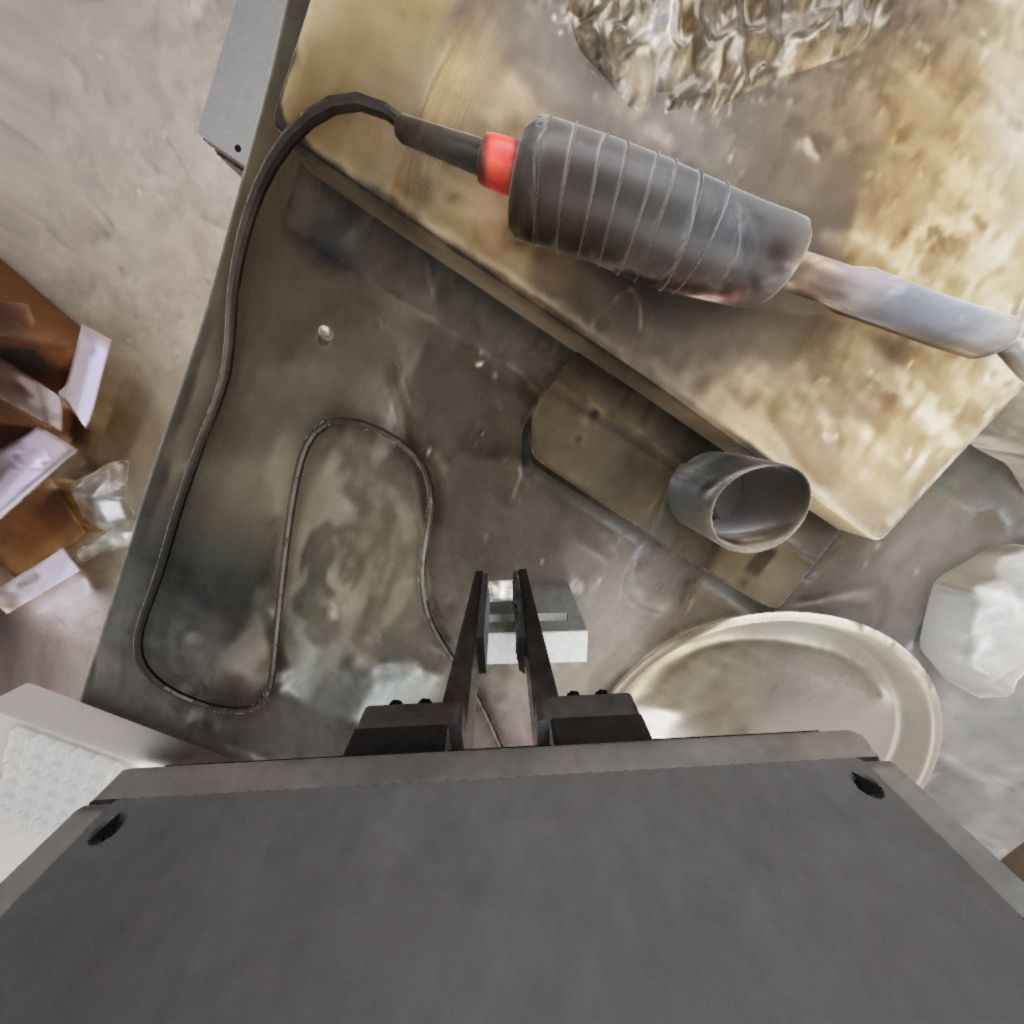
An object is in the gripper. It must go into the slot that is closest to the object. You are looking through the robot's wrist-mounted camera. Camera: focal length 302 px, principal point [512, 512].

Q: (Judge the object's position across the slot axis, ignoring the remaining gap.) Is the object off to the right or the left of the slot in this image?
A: The right
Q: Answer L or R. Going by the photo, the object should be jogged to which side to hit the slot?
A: L
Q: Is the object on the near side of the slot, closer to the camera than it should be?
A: Yes
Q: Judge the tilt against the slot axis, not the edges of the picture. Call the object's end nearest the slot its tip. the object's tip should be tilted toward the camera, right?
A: yes
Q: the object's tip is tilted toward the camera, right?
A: no
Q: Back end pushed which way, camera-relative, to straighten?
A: Away from the camera.
